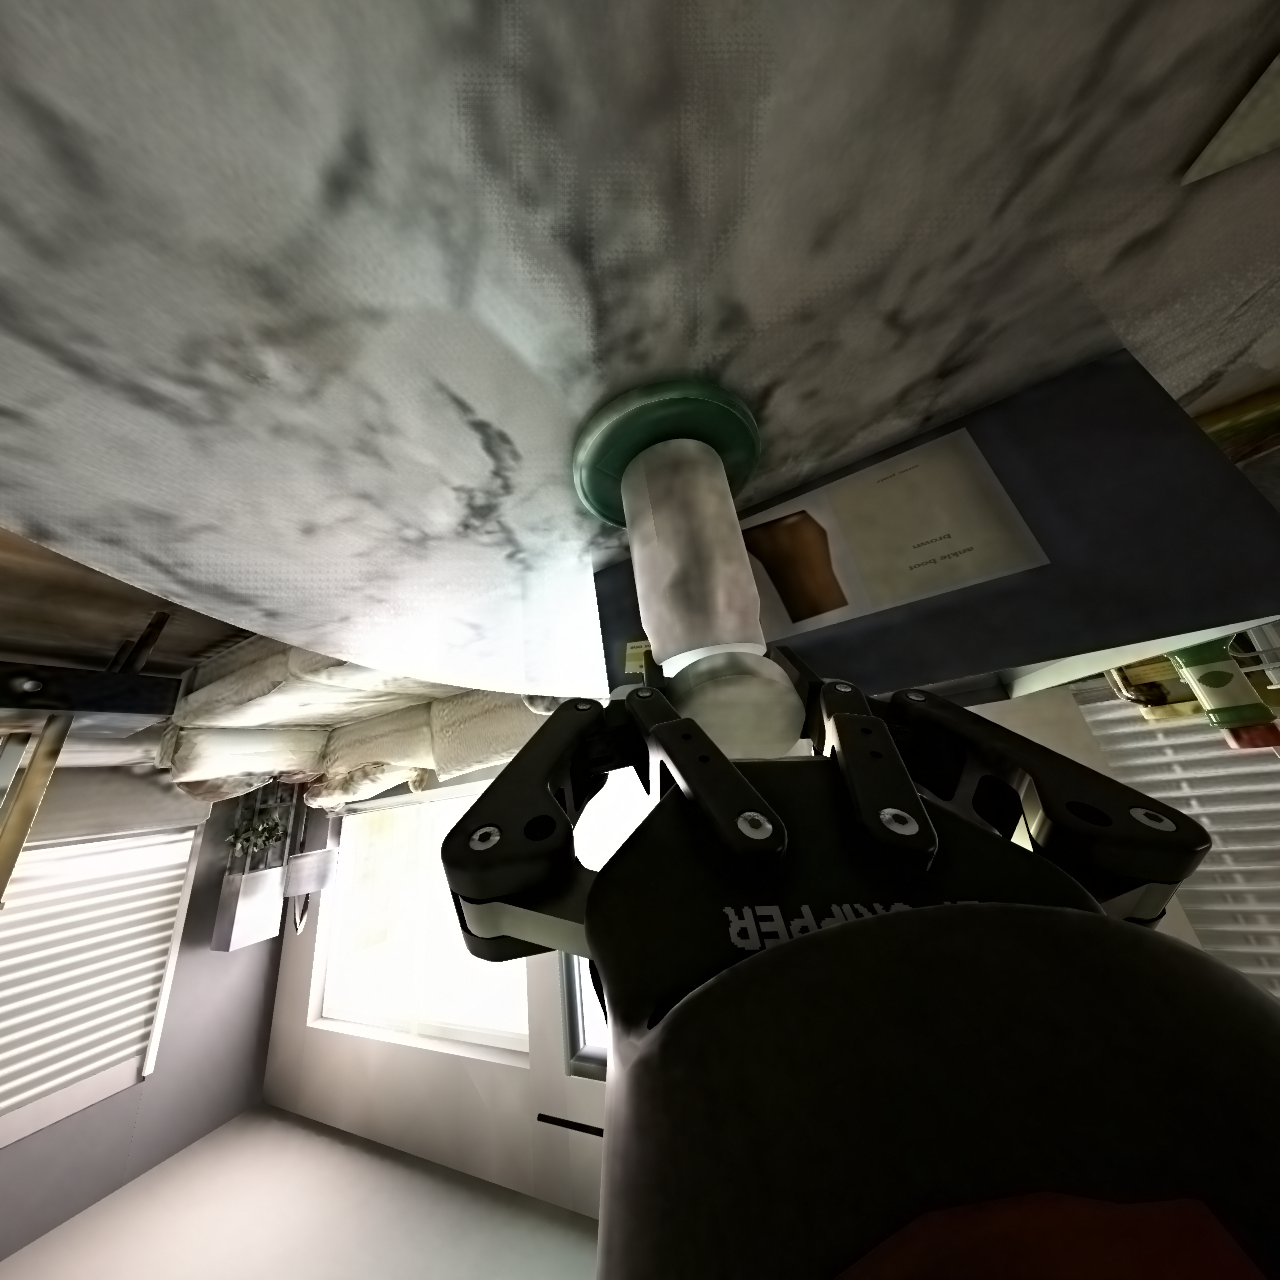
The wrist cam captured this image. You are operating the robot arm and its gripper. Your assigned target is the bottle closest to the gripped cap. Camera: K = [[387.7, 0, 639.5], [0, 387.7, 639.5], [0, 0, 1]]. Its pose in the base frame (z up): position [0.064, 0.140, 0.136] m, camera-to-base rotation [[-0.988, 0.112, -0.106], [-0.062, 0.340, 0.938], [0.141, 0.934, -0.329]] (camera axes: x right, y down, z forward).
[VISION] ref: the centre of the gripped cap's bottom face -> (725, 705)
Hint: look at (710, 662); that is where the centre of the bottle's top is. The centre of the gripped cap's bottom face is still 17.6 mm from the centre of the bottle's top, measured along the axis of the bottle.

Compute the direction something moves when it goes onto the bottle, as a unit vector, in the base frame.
[0.00, 0.00, -1.00]

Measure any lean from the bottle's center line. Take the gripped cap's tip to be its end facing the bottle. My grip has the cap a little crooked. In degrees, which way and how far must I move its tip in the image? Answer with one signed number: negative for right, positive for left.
-2.8°

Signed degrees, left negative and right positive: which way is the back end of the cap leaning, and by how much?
+2.8°

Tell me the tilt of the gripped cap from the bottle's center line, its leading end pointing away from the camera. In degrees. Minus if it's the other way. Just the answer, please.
37.7

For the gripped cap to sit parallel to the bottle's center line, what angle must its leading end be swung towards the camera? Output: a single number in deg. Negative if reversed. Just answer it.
37.7

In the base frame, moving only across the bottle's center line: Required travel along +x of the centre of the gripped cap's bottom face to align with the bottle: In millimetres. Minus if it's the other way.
2.1

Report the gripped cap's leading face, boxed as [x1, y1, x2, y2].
[659, 651, 793, 750]

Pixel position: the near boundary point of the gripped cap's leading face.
(712, 654)

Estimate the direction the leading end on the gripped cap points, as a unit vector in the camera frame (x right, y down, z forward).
[-0.02, -0.55, 0.84]

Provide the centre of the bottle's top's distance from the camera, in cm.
15.4 cm

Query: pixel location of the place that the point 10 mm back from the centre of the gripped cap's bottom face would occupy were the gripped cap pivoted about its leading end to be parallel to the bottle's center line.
(731, 732)

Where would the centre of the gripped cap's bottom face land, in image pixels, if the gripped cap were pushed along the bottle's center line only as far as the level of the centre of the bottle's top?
(716, 660)

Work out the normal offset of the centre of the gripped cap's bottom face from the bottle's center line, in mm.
2.4 mm
